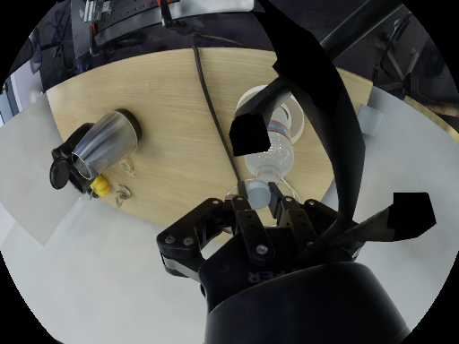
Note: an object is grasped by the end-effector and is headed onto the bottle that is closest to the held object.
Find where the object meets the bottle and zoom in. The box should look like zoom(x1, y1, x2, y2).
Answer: zoom(190, 130, 290, 230)
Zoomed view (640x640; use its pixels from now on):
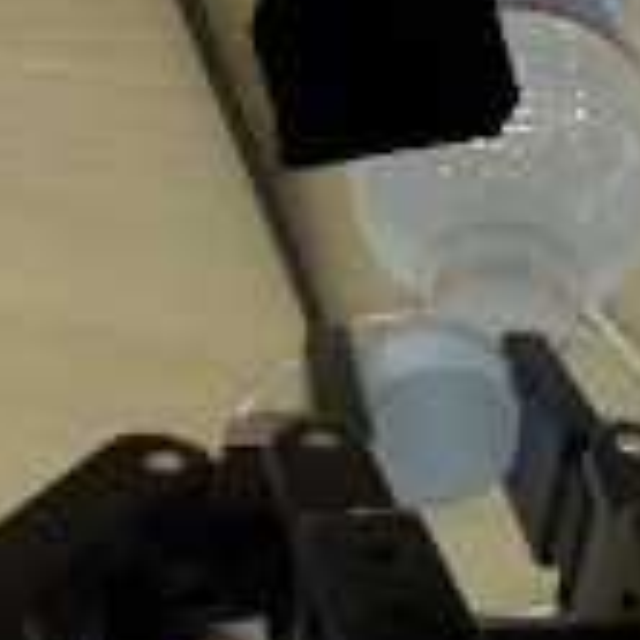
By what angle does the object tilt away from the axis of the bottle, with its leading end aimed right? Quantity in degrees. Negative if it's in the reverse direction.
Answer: -14
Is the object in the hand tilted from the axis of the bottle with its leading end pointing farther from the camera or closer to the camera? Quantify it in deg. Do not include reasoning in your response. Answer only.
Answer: 16° farther
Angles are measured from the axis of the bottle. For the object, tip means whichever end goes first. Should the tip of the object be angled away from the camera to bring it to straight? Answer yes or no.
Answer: no
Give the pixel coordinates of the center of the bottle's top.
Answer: [497, 338]
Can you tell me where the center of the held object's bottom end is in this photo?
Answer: [423, 400]
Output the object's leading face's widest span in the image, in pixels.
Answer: 184
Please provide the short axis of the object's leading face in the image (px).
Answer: 154
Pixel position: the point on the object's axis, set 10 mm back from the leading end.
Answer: [433, 434]
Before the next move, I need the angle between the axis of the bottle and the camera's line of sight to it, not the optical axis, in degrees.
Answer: 43
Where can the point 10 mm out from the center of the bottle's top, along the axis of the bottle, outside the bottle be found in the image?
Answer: [493, 381]
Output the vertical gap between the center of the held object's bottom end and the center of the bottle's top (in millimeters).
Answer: 14
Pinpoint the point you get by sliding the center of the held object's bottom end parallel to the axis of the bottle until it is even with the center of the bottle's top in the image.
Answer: [432, 341]
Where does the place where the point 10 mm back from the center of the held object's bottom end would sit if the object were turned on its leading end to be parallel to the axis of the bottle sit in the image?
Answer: [416, 448]
